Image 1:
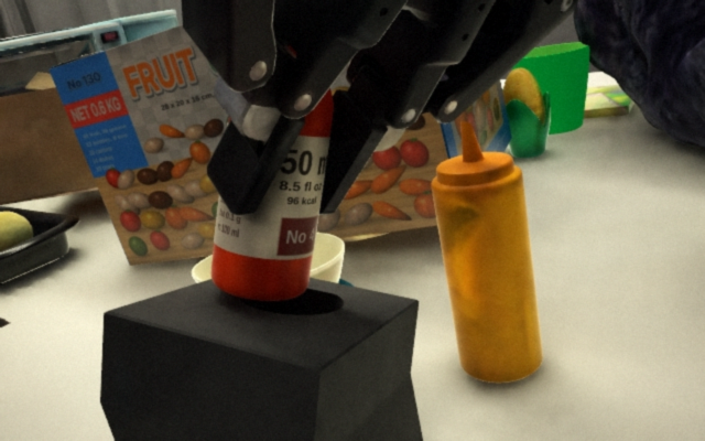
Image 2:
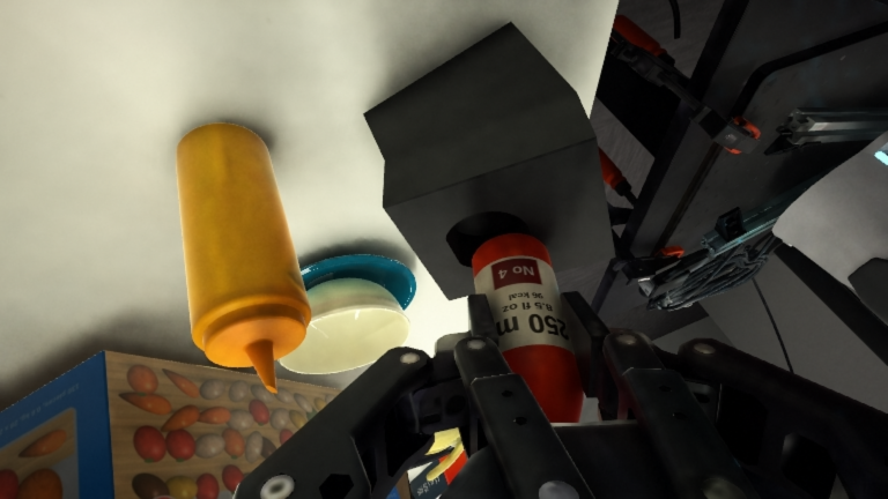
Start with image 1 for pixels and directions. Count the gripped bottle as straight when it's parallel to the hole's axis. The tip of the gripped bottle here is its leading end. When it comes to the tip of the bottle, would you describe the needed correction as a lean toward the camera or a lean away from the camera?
Toward
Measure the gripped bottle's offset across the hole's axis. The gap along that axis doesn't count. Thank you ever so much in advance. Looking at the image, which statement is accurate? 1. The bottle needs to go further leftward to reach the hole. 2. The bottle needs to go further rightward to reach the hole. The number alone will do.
2
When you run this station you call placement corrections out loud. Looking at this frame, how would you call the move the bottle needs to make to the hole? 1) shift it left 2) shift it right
2
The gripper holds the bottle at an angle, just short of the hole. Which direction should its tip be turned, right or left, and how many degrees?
Right, 2 degrees
